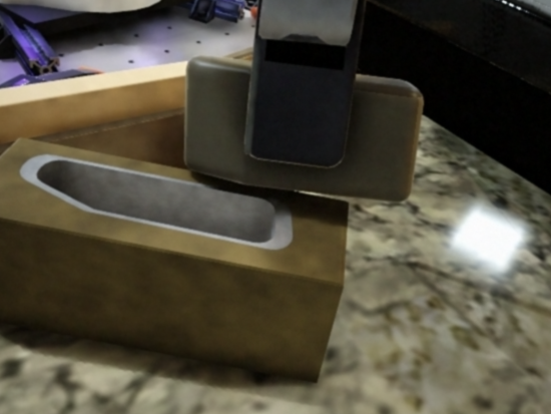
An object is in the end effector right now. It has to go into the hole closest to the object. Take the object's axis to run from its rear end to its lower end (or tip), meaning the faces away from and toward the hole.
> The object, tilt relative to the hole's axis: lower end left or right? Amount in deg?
right, 3.0°
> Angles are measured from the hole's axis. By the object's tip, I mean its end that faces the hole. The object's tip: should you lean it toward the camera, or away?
away
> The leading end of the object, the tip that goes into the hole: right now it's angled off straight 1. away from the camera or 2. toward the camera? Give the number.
2
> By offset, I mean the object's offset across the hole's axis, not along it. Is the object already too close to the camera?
No
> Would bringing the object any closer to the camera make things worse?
No
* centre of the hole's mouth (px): (155, 199)
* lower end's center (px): (294, 183)
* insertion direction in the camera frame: [-0.17, 0.84, 0.52]
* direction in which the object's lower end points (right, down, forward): [-0.10, 0.95, 0.29]
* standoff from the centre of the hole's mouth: 3.6 mm
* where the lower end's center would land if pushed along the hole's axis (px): (292, 195)
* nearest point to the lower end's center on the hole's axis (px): (156, 186)
